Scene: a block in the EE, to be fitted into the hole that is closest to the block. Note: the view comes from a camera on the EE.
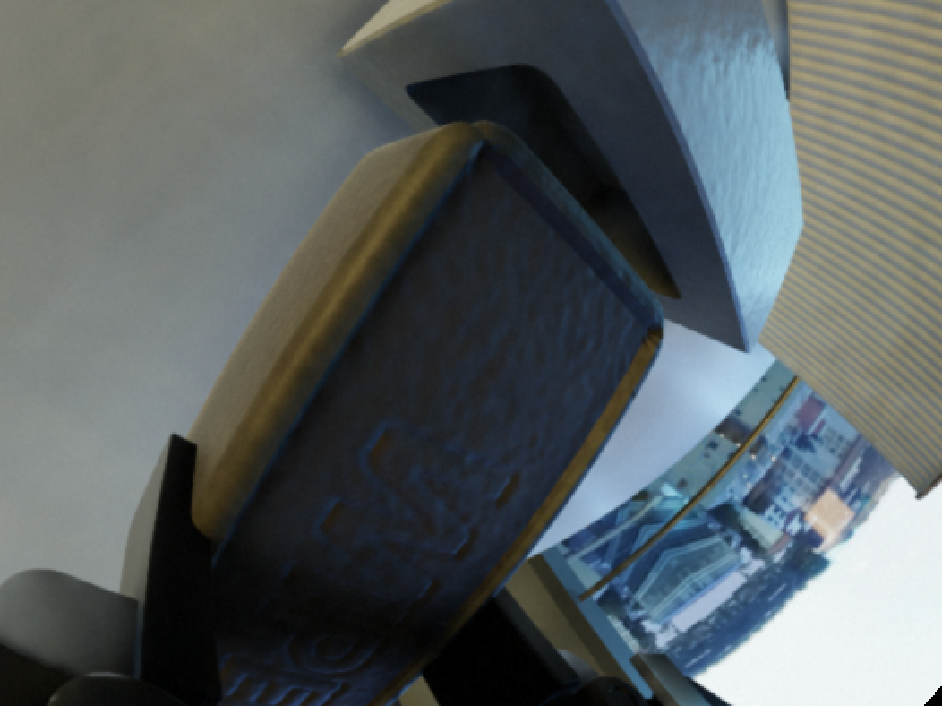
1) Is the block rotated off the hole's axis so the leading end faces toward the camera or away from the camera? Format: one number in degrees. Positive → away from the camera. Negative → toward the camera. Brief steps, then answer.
Leading end at (538, 221)
50 mm back along its center line: (361, 492)
If it were straight, that would be at (357, 484)
The difference has a component of 5.1 px toward the camera
At about 2.62 px/mm, that's 5.1 / 2.62 = 1.9 mm
Its rear end leans asin(1.9 / 50) = 2° that way, so its leading end points away from the camera
Answer: 2
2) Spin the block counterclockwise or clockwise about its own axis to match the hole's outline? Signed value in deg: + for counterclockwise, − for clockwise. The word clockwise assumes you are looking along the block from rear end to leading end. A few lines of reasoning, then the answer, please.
Across its leading end, its midline runs from (439, 126) to (607, 293)
Matched to the hole, that would run from (450, 124) to (595, 289)
So it's rolled about 8° counterclockwise
Answer: -8
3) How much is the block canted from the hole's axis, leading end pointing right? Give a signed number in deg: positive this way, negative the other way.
-1
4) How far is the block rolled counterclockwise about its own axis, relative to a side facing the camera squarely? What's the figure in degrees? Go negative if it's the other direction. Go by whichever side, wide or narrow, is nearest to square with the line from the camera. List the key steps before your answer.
Across its leading end, its midline runs from (439, 126) to (607, 293)
Square to the camera, that would run from (423, 151) to (651, 296)
So it's rolled about 34° clockwise
Answer: -34
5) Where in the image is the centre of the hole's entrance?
(555, 196)
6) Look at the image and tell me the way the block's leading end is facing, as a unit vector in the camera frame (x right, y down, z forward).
[0.54, -0.83, 0.13]
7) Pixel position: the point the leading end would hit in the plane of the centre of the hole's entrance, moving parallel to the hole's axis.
(555, 196)
